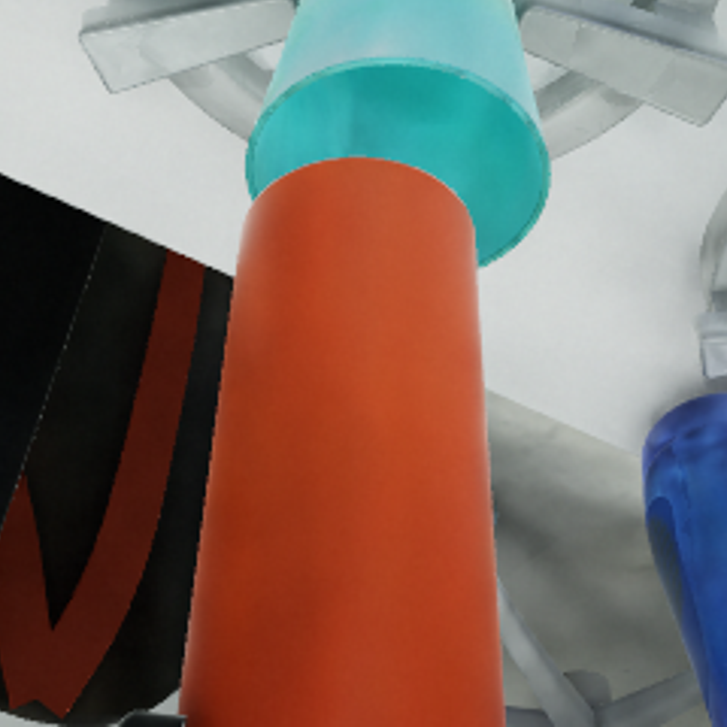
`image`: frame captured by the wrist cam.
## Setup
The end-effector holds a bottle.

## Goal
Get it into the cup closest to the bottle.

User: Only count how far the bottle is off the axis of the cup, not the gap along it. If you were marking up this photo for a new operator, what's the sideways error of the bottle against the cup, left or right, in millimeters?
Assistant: Left, 5.2 mm
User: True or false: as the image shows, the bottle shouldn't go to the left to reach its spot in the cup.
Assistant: True
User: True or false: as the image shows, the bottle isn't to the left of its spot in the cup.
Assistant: False
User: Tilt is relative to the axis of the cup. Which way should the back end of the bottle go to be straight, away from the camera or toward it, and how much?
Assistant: Toward the camera, 2 degrees.
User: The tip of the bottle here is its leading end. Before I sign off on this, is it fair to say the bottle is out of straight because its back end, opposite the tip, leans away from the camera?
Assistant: Yes
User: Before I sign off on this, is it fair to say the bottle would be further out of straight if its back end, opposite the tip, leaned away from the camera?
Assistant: Yes
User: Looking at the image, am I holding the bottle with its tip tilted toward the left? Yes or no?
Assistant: Yes
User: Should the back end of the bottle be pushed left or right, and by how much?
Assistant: Left, 4°
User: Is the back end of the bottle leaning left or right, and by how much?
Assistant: Right, 4°
